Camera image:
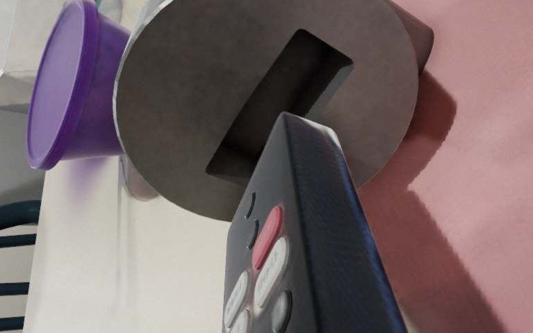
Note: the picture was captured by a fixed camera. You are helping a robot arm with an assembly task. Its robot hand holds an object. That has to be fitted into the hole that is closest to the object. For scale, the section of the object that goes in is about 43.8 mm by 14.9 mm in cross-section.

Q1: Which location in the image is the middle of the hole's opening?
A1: (276, 119)
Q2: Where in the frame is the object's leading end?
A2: (277, 180)
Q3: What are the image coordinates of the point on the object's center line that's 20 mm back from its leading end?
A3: (283, 238)
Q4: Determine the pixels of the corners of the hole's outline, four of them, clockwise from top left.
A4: (296, 24), (359, 61), (260, 192), (200, 171)
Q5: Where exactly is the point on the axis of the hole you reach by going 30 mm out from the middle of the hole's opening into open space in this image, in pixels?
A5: (299, 201)
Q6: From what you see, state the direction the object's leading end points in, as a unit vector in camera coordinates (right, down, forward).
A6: [-0.10, -0.49, 0.87]
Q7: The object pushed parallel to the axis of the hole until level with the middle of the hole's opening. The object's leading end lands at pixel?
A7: (272, 160)
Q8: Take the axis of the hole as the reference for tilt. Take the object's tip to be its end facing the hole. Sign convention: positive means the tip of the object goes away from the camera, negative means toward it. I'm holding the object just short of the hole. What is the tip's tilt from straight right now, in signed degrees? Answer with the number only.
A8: 4.3
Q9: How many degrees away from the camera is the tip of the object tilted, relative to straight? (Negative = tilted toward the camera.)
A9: 4.3°
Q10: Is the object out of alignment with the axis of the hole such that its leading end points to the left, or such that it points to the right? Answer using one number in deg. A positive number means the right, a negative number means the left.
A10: 4.6
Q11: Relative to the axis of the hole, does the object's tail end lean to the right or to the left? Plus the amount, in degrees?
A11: left, 4.6°
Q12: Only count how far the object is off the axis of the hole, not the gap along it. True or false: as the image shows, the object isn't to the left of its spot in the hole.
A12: False
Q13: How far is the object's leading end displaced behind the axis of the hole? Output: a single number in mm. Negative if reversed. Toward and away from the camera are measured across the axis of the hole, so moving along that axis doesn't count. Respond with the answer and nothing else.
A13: 13.3
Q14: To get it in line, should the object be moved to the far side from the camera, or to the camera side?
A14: To the camera side, 13.3 mm.
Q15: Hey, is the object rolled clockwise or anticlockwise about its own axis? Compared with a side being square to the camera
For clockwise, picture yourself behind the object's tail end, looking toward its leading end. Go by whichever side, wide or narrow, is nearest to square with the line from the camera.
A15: clockwise
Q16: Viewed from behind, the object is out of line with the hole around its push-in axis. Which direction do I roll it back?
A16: Clockwise
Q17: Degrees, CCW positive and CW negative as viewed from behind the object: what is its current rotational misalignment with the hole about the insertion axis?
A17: 11.1°
